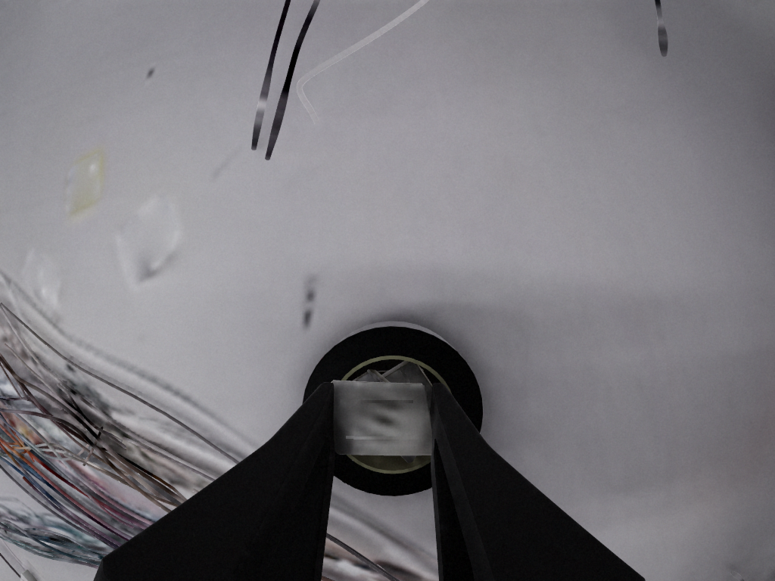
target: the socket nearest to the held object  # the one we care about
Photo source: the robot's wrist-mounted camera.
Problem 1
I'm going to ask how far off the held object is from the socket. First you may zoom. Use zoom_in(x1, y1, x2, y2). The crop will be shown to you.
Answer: zoom_in(280, 280, 520, 520)
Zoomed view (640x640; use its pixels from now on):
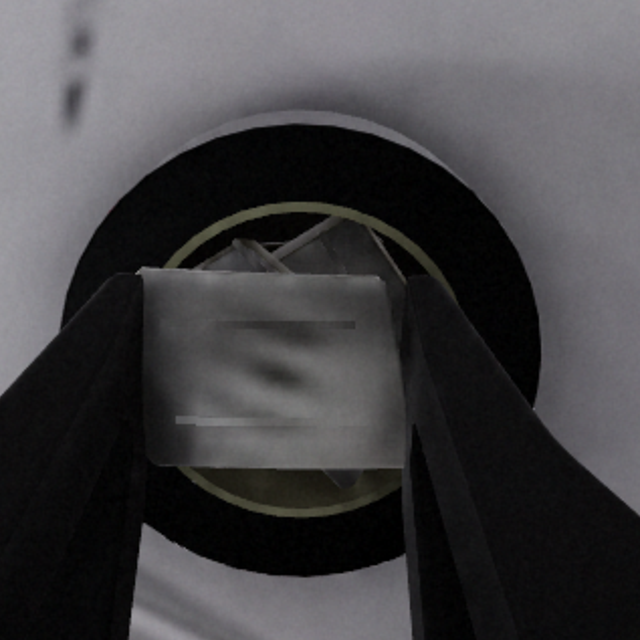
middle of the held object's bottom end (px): [276, 363]
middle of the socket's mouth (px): [300, 367]
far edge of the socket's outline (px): [292, 510]
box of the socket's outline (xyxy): [143, 211, 459, 507]
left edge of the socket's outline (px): [140, 357]
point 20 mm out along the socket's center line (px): [299, 430]
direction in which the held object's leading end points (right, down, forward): [0.03, 0.23, 0.97]
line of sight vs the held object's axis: 5°
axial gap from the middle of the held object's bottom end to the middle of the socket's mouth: 7.7 mm
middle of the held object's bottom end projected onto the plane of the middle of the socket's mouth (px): [278, 343]

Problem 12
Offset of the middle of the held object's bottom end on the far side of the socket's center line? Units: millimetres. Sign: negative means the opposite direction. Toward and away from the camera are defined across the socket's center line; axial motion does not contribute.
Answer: -2.9

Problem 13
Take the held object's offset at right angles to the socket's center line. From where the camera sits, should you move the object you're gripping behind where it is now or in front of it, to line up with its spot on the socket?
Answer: Behind

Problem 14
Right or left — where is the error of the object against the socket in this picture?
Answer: Left

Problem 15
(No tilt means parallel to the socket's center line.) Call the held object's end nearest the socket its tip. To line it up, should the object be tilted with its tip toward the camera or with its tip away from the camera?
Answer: Tilt it 13° with its tip toward the camera.
